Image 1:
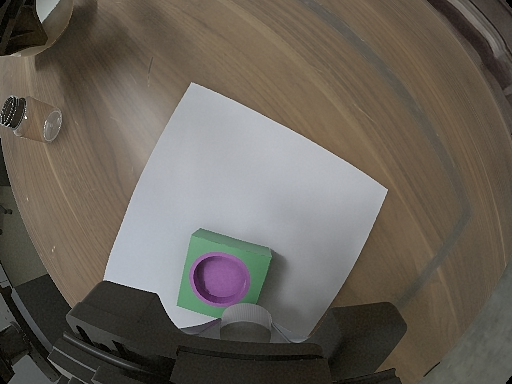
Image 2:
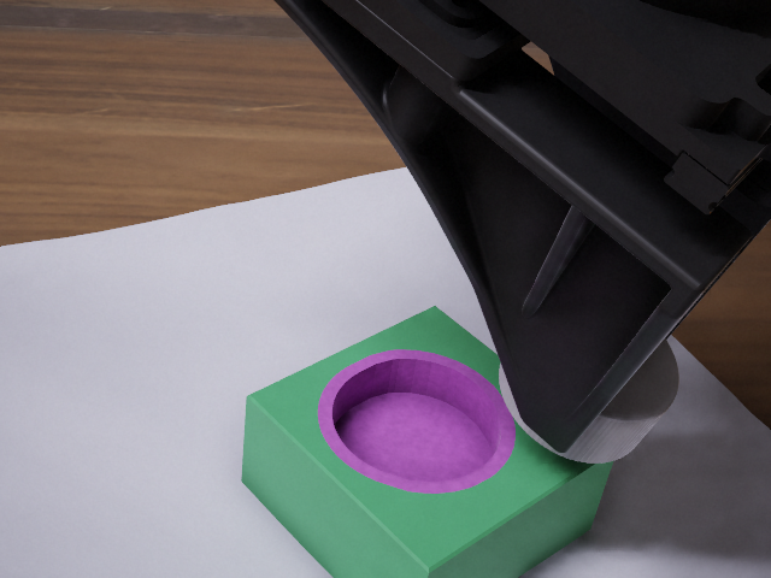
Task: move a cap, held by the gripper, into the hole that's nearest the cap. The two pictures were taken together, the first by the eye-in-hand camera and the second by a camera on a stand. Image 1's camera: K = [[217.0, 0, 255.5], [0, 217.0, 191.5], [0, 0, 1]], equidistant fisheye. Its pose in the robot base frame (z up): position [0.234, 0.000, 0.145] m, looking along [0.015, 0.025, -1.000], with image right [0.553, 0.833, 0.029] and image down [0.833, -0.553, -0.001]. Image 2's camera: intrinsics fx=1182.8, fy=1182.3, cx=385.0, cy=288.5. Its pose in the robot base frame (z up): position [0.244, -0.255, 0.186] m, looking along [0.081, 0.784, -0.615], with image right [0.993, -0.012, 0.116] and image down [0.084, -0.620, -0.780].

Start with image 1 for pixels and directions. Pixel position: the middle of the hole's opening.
(219, 280)
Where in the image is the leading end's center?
(247, 319)
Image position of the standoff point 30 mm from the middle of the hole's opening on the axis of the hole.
(213, 298)
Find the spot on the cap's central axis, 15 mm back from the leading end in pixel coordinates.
(246, 334)
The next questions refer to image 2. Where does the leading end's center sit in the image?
(574, 396)
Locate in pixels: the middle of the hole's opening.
(417, 416)
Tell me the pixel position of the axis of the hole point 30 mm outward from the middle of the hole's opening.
(435, 319)
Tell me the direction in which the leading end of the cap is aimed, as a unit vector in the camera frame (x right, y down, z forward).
[-0.31, 0.62, 0.72]
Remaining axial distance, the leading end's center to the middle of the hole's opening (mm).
9.2 mm
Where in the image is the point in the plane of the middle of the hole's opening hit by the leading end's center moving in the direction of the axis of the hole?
(566, 424)
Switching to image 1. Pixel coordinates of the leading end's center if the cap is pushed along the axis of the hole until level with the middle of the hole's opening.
(247, 313)
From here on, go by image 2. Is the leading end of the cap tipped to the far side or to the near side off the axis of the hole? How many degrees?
far side, 8°
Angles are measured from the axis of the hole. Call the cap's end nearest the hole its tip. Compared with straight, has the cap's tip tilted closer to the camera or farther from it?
Farther from the camera.
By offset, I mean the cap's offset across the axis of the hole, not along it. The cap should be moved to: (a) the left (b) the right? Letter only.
a
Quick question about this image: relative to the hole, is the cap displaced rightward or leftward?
It's displaced rightward.
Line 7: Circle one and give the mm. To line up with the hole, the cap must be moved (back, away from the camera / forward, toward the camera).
Forward, toward the camera, 10.1 mm
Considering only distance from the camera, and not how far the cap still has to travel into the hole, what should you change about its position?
Move it closer to the camera
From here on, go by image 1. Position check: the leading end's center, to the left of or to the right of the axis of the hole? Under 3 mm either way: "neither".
right
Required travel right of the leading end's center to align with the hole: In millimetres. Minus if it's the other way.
-25.2
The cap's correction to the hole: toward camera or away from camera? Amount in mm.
Toward camera, 25.5 mm.
